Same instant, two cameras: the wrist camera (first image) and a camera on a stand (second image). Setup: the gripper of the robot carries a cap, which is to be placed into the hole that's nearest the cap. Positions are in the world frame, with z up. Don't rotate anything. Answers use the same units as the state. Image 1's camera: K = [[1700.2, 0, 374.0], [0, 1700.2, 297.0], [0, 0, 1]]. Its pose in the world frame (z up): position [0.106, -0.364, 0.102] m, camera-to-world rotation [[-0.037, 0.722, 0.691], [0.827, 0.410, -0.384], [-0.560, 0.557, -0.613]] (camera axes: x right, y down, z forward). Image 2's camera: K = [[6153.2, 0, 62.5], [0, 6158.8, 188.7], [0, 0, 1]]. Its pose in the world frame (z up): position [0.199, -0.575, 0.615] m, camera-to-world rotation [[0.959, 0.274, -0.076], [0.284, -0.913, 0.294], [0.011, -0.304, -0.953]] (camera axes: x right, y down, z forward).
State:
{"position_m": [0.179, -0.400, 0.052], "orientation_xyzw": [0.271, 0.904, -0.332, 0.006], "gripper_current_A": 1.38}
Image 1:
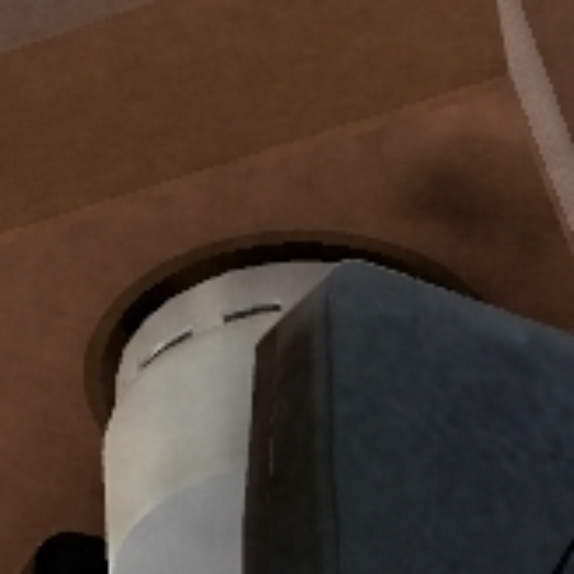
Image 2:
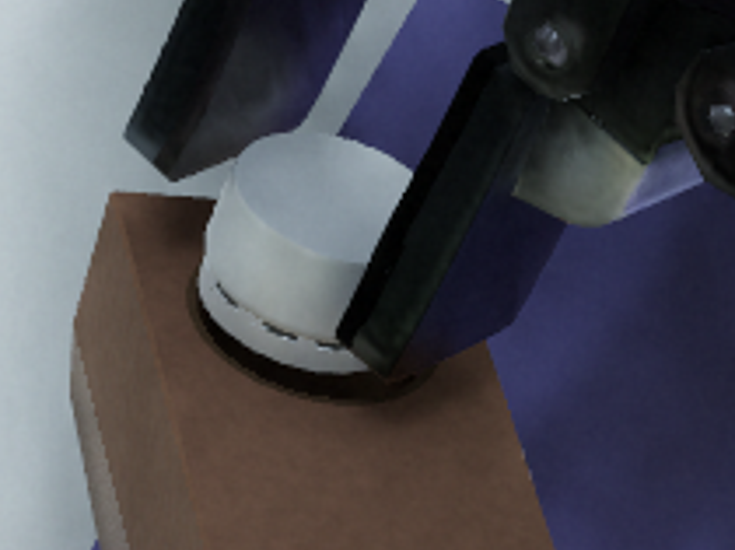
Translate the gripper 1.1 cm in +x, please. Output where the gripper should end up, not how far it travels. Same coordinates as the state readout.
[0.190, -0.400, 0.052]
